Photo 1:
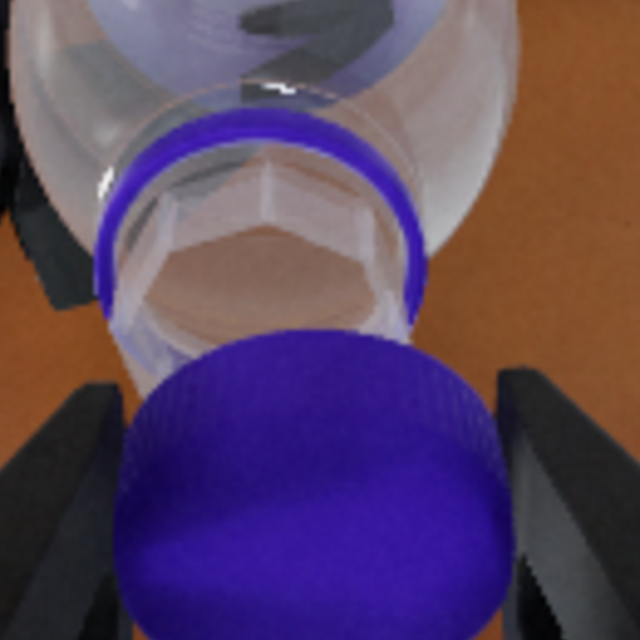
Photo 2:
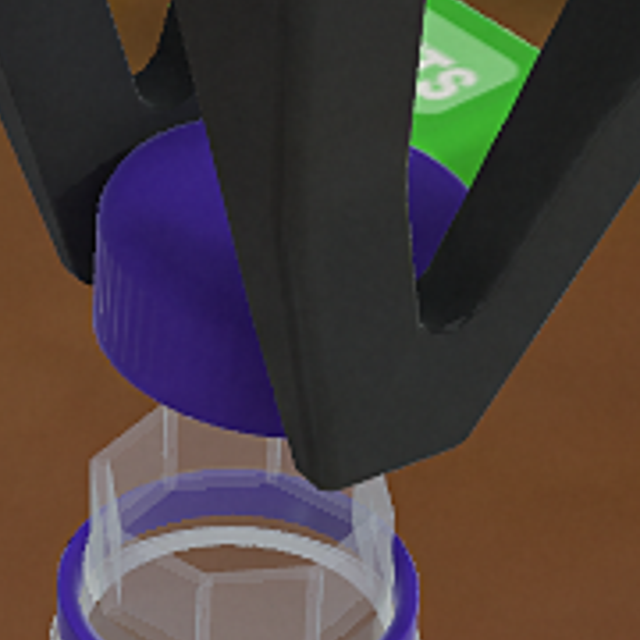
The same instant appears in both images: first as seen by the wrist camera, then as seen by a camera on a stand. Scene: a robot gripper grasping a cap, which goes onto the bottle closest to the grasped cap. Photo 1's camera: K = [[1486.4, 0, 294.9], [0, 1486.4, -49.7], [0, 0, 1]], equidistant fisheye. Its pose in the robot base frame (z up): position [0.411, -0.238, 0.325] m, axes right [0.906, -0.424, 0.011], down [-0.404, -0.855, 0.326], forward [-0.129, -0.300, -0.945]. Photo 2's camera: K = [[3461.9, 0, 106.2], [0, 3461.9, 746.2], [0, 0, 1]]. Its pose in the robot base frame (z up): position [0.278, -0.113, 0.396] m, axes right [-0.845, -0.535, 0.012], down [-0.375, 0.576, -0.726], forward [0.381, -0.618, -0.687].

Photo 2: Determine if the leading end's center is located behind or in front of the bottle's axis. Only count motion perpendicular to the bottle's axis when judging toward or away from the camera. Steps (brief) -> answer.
Photo 2: leading end at [281, 331], bottle at [242, 486]
Photo 1: leading end at [311, 473], bottle at [260, 339]
Let g be the gap along the axis, d the offset away from photo 2's camera, and s the offset to the right in photo 2
s ≈ 2.4 mm
In photo 2 it looks 12.2 mm out along the axis: 0.78 g + 0.63 d = 12.2
In photo 1 it looks 4.1 mm across the axis (right is positive): 0.82 d - 0.57 s = 4.1
Solving: g = 10.3 mm, d = 6.7 mm
Final answer: behind
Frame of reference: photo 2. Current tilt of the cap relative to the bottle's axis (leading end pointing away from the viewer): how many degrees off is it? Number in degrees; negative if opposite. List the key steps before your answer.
Leading end at [281, 331]
10 mm back along its center line: [295, 221]
If it were straight, that would be at [287, 224]
The difference has a component of 4.0 px away from the viewer
At about 7.58 px/mm, that's 4.0 / 7.58 = 0.5 mm
Its tail end leans asin(0.5 / 10) = 3° that way, so its leading end points toward the viewer
Final answer: -3
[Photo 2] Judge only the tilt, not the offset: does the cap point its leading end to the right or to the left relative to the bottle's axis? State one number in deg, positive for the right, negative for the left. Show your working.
Leading end at [281, 331]
10 mm back along its center line: [295, 221]
If it were straight, that would be at [287, 224]
The difference has a component of 8.2 px to the right
At about 13.18 px/mm, that's 8.2 / 13.18 = 0.6 mm
Its tail end leans asin(0.6 / 10) = 3° that way, so its leading end points to the left
Final answer: -3
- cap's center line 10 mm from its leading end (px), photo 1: [314, 567]
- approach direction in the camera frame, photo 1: [-0.01, -0.33, 0.95]
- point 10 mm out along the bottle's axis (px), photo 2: [247, 384]
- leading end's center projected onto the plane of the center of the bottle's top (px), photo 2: [275, 434]
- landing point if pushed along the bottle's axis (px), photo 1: [308, 397]
